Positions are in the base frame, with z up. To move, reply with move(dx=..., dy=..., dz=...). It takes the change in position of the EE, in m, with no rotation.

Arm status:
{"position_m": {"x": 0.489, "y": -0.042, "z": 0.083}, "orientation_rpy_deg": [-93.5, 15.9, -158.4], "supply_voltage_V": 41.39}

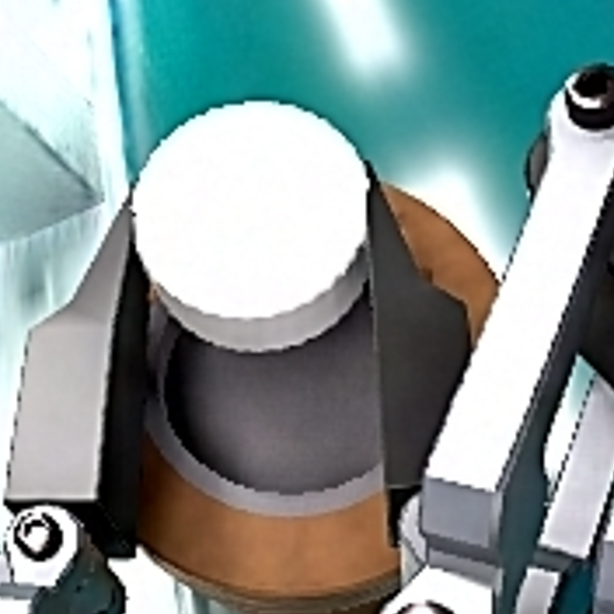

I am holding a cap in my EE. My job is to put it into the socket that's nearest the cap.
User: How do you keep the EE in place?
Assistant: move(dx=0.000, dy=0.000, dz=0.000)
